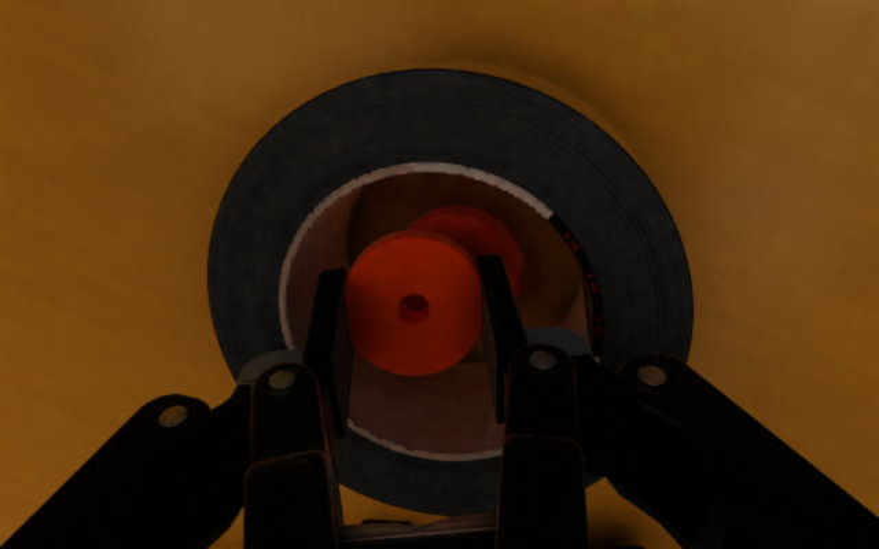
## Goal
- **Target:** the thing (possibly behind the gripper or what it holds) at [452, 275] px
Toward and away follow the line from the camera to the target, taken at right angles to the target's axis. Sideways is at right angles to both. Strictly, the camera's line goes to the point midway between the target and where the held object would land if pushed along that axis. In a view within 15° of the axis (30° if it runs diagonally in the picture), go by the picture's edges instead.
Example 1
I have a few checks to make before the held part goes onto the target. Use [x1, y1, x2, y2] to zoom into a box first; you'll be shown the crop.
[250, 100, 600, 450]
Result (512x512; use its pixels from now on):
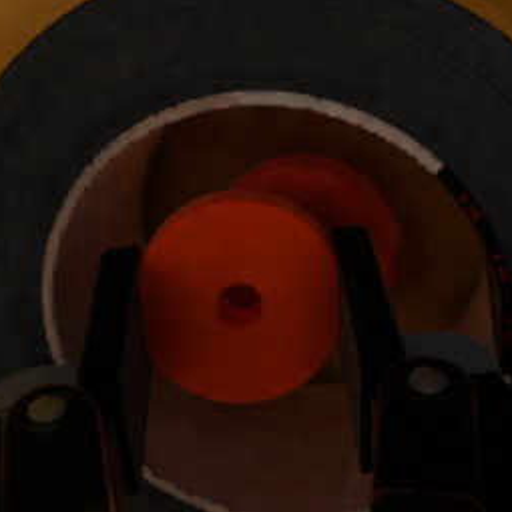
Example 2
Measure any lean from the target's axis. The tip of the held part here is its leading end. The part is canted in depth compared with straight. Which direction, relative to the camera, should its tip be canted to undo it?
Toward the camera
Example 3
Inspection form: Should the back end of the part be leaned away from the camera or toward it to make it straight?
The back end should be leaned 10° away from the camera.
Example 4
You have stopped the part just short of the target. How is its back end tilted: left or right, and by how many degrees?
Right, 8°
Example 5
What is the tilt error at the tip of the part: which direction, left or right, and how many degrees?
Left, 8°
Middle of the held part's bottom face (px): (241, 287)
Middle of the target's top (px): (296, 257)
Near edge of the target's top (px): (335, 175)
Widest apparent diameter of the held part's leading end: 203 px
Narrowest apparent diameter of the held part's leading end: 192 px
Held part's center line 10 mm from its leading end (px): (240, 306)
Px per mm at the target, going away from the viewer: 4.8
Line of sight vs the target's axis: 24°
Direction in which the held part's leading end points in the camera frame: [-0.03, -0.27, 0.96]
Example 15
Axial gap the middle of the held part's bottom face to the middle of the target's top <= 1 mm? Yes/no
No
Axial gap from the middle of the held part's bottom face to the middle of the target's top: 16.4 mm
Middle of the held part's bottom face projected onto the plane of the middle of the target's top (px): (258, 253)
